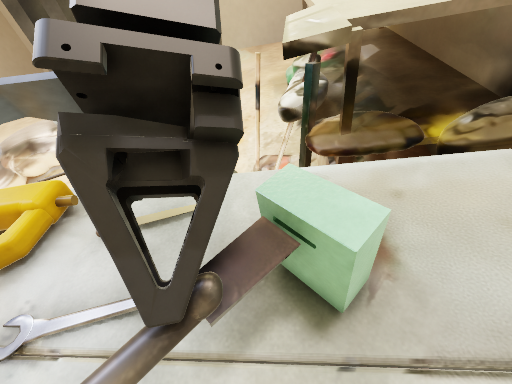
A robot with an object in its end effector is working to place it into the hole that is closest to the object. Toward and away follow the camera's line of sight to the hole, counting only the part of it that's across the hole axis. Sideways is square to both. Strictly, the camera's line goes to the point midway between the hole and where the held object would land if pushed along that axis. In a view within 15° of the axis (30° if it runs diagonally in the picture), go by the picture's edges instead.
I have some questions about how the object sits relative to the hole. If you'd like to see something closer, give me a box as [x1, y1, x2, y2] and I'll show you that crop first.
[120, 94, 410, 384]
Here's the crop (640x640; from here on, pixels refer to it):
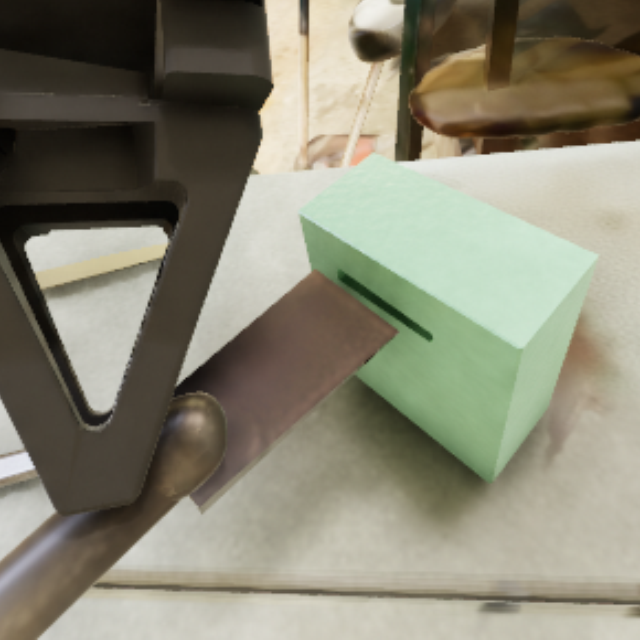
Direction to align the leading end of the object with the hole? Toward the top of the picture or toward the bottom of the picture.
down
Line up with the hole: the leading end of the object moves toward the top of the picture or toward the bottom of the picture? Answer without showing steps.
down
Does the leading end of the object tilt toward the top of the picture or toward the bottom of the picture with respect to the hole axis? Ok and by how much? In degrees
0°
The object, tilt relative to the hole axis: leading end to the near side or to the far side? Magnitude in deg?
near side, 3°
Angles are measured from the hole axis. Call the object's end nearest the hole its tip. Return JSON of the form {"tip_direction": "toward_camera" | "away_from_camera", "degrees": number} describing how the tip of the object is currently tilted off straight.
{"tip_direction": "toward_camera", "degrees": 3}
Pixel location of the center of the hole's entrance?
(381, 303)
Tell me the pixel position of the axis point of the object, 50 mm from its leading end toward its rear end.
(204, 437)
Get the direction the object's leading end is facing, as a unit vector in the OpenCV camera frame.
[0.73, -0.58, 0.37]
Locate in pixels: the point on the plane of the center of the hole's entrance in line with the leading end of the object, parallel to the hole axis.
(368, 285)
